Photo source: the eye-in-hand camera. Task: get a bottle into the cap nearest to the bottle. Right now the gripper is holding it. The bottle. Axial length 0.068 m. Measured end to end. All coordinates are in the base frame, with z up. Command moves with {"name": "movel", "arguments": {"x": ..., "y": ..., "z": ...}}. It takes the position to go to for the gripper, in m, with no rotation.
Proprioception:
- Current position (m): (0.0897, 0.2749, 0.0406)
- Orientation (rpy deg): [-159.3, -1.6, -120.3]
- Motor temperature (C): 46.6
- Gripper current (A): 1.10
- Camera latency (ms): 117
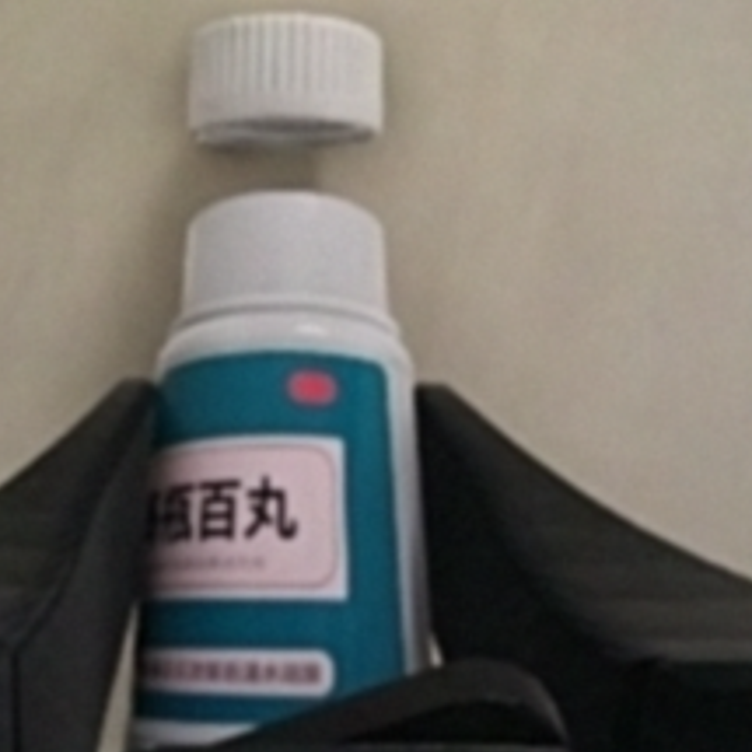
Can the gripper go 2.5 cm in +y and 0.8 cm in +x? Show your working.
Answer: Now at (0.0897, 0.2749, 0.0406)
Move by (0.0080, 0.0250, 0.0000)
x: 0.0897 + 0.0080 = 0.0977
y: 0.2749 + 0.0250 = 0.2999
z: 0.0406 + 0.0000 = 0.0406
Answer: {"name": "movel", "arguments": {"x": 0.0977, "y": 0.2999, "z": 0.0406}}
